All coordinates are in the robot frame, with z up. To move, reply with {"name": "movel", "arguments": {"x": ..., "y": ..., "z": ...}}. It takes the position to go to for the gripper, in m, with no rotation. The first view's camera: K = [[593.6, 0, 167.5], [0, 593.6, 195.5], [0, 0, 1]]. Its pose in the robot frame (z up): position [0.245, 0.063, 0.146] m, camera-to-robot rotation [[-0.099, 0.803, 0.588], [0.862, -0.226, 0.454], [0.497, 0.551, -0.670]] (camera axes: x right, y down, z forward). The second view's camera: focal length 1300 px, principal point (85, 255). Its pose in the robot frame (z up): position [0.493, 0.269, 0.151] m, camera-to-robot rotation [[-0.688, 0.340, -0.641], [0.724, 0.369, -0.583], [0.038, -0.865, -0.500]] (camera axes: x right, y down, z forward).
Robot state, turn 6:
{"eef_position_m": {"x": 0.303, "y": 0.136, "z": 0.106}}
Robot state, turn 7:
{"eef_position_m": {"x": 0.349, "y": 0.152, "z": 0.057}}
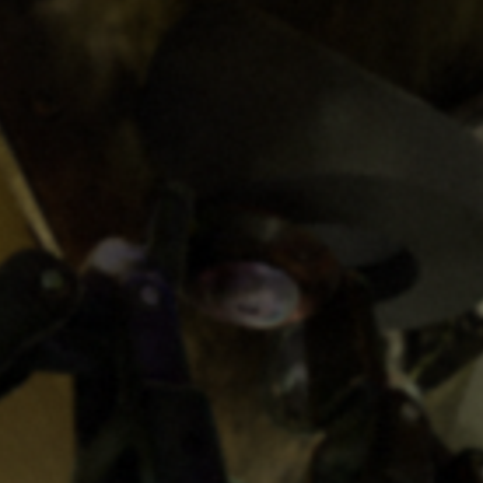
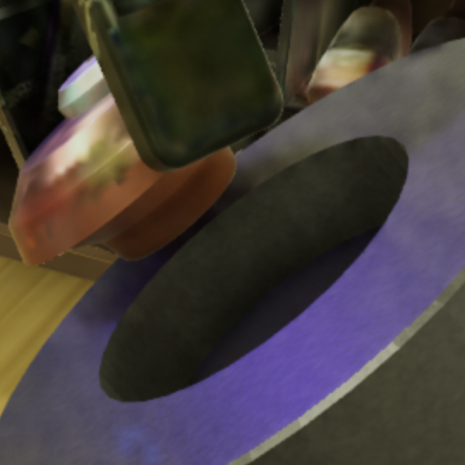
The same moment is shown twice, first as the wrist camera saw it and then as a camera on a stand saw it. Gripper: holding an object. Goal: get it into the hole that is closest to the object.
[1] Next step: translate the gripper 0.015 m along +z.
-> {"name": "movel", "arguments": {"x": 0.349, "y": 0.152, "z": 0.072}}
